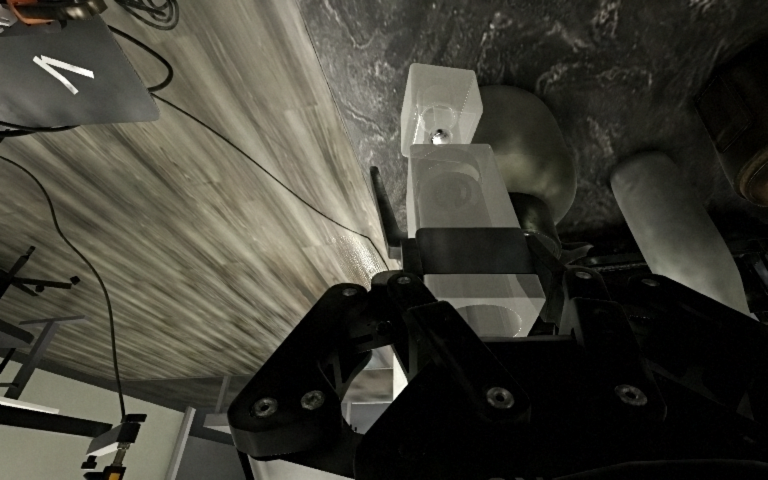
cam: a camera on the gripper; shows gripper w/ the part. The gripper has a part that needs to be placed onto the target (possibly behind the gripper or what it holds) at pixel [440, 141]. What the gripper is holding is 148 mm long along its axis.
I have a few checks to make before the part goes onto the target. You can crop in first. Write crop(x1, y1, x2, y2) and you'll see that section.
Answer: crop(360, 120, 500, 260)
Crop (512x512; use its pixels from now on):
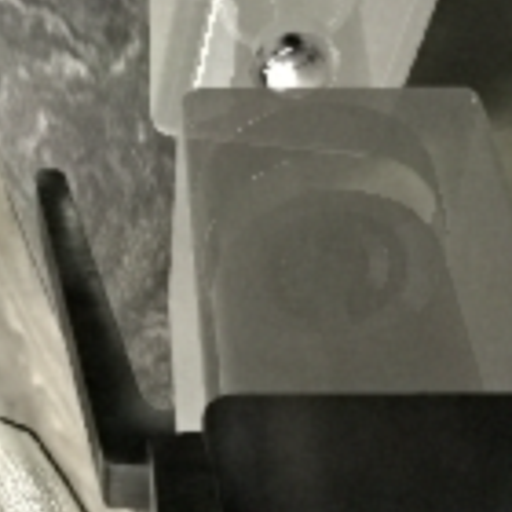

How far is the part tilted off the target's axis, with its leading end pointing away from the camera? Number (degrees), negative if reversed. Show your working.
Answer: If it were straight, the part would be seen about 45° from end-on
It's seen about 38° from end-on
Its tail end leans 45 - 38 = 7° towards the camera, so its leading end points away from the camera
=> 7

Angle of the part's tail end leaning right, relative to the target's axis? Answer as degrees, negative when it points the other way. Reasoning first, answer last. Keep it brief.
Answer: Leading end at (313, 207)
50 mm back along its center line: (354, 421)
If it were straight, that would be at (340, 450)
The difference has a component of 17.0 px right
At about 7.07 px/mm, that's 17.0 / 7.07 = 2.4 mm
Its tail end leans asin(2.4 / 50) = 3° that way, so its leading end points left
=> 3

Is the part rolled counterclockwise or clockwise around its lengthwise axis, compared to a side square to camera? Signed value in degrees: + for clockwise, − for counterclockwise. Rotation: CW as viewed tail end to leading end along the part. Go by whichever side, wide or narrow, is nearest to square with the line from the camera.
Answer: 15
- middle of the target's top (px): (295, 78)
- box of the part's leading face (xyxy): [167, 83, 483, 313]
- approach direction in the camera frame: [0.02, -0.81, 0.58]
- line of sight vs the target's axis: 40°
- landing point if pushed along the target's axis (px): (298, 76)
